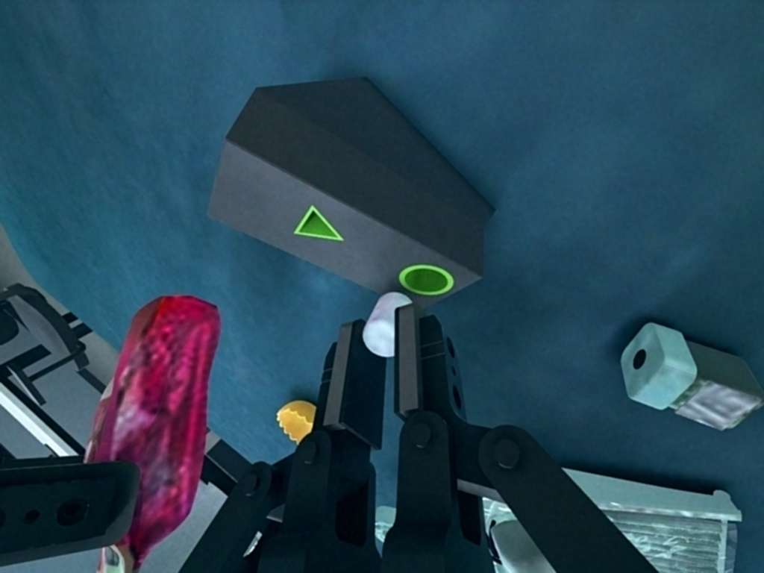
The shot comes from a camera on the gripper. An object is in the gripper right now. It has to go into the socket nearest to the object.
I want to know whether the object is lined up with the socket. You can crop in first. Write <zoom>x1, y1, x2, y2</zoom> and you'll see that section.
<zoom>330, 260, 470, 400</zoom>
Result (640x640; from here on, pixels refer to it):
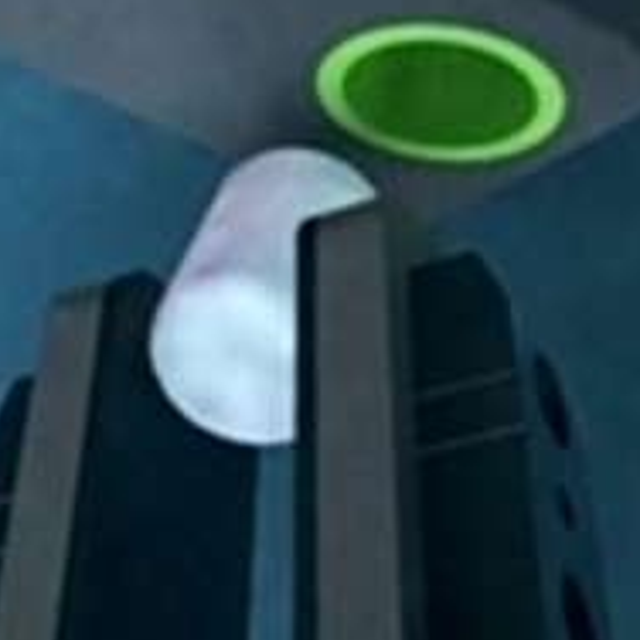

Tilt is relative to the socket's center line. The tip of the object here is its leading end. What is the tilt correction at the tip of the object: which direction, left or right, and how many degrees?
Left, 5.4°

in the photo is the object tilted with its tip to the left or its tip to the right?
right

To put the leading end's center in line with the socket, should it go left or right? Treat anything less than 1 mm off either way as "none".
Right

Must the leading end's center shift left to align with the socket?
No

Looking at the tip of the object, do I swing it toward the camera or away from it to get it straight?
Toward

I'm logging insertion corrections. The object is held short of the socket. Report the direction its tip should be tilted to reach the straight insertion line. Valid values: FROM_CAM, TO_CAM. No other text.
TO_CAM

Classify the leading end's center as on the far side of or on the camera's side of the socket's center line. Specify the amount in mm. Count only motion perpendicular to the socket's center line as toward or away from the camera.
Far side, 10 mm

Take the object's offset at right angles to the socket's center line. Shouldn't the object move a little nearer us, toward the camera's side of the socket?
Yes
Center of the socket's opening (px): (438, 97)
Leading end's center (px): (302, 222)
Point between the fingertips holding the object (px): (274, 386)
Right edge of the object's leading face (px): (390, 239)
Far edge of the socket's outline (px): (428, 146)
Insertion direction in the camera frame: [0.16, -0.85, 0.51]
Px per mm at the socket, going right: 12.7
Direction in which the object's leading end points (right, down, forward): [0.23, -0.44, 0.87]
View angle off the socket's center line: 57.4 degrees
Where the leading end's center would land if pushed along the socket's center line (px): (314, 145)
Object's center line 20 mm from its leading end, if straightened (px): (266, 450)
